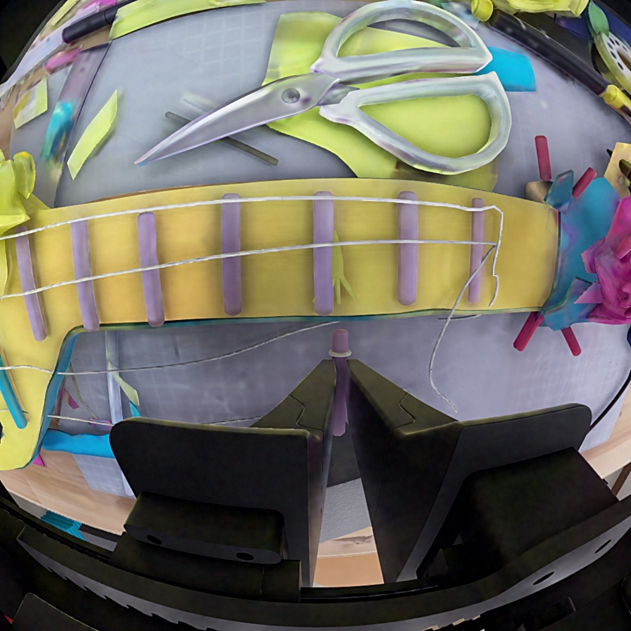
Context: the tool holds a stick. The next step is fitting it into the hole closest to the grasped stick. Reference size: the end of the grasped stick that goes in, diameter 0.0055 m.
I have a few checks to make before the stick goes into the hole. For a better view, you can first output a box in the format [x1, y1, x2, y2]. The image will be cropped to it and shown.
[220, 350, 390, 520]
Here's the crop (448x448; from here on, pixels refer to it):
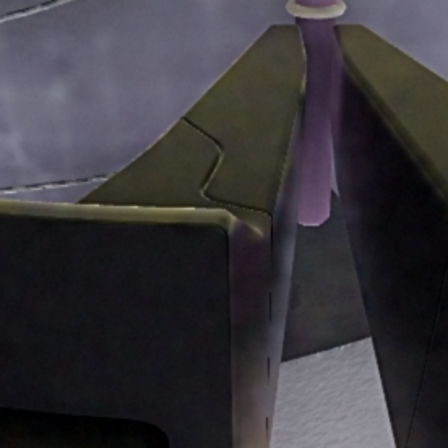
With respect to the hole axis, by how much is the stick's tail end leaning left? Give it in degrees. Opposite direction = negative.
1
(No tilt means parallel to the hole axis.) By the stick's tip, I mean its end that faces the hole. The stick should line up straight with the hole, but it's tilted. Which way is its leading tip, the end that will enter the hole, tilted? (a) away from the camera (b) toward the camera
b
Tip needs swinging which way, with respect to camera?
Away from the camera.
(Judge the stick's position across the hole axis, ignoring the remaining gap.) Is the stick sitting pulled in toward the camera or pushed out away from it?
Pulled in toward the camera, 2.6 mm.
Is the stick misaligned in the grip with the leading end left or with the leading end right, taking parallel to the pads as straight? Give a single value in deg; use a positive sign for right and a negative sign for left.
0
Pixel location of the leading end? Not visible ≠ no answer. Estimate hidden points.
[310, 219]
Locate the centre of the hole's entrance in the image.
[277, 295]
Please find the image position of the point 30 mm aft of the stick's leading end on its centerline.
[315, 21]
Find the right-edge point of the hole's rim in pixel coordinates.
[304, 296]
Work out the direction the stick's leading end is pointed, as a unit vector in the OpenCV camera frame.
[0.00, 0.99, 0.13]
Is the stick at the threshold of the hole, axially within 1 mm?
no
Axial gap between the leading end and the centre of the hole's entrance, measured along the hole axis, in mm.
17.8 mm
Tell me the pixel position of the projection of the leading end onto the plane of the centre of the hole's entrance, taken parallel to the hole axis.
[304, 306]
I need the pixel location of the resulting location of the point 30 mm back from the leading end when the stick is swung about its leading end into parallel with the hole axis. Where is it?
[319, 31]
